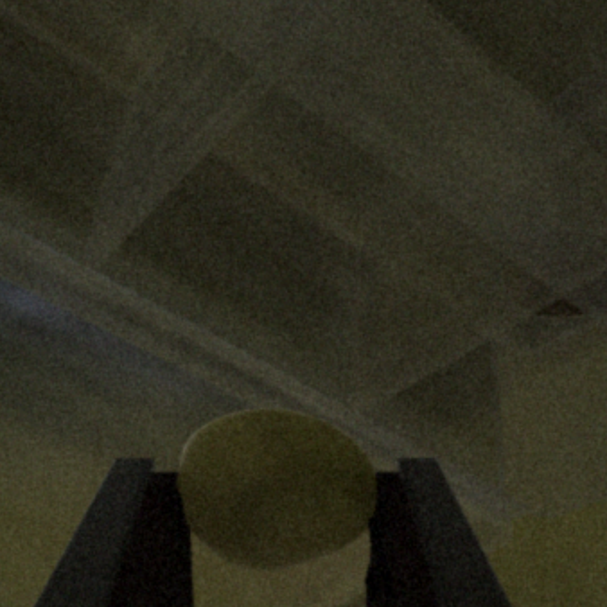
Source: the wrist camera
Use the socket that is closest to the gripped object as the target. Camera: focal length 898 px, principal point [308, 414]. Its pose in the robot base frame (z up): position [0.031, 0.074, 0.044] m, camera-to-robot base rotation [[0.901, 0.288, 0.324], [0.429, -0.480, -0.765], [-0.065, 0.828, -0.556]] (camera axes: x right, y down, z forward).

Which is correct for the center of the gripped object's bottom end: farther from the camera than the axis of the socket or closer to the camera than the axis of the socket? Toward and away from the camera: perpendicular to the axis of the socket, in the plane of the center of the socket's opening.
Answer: Farther

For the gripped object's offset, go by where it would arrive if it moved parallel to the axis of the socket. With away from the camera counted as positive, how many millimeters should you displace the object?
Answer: -3 mm

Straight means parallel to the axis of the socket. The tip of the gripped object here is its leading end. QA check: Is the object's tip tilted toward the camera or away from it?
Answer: The tip is tilted 15.4° away from the camera.

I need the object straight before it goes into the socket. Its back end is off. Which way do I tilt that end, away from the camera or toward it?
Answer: Away from the camera.

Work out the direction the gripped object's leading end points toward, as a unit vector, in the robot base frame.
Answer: [0.08, -0.25, -0.96]

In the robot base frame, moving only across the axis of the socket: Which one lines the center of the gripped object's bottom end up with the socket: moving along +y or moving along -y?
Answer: +y

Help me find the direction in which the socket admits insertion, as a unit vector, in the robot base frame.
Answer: [0.00, 0.00, -1.00]

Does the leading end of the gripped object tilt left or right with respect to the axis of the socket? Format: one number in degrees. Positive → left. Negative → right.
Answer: 1.1

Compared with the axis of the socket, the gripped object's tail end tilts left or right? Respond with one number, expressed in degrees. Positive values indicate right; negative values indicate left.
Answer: 1.1

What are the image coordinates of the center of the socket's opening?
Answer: [320, 283]

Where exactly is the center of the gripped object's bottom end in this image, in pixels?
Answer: [274, 467]

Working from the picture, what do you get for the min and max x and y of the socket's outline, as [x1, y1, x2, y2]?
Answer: [90, 82, 557, 414]

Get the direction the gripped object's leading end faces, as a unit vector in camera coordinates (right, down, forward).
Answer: [0.03, -0.65, 0.76]

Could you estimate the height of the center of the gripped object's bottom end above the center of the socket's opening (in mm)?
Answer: 19 mm

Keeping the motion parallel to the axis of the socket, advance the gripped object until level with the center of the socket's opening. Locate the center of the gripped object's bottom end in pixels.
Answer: [291, 302]

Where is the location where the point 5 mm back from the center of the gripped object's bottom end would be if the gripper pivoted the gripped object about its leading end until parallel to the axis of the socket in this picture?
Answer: [269, 519]

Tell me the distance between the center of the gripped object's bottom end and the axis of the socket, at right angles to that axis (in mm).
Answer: 4 mm
